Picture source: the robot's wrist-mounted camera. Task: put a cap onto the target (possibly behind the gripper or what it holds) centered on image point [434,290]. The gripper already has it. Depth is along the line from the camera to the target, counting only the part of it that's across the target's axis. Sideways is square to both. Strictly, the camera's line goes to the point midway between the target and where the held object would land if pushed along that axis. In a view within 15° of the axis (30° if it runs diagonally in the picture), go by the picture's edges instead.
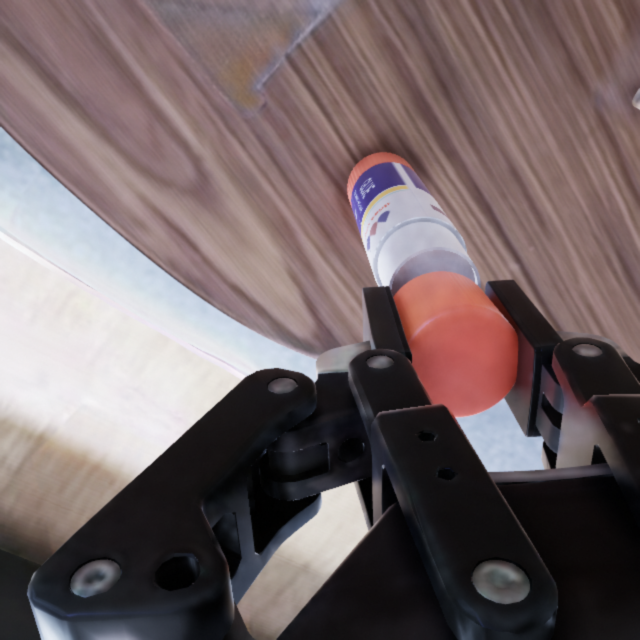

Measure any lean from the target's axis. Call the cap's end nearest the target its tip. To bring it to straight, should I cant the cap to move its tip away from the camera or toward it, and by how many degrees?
Tip toward the camera, 5°
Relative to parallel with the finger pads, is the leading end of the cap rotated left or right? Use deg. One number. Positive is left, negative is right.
1
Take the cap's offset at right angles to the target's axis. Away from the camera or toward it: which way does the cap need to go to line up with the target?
toward
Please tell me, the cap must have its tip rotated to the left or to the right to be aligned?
To the right.
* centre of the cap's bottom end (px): (437, 322)
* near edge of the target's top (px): (415, 252)
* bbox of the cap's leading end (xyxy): [384, 270, 490, 371]
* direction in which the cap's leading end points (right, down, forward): [-0.05, -0.35, 0.93]
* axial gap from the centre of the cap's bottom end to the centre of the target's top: 6.2 mm
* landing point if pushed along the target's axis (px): (432, 311)
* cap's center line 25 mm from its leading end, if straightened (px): (461, 374)
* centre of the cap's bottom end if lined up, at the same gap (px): (439, 301)
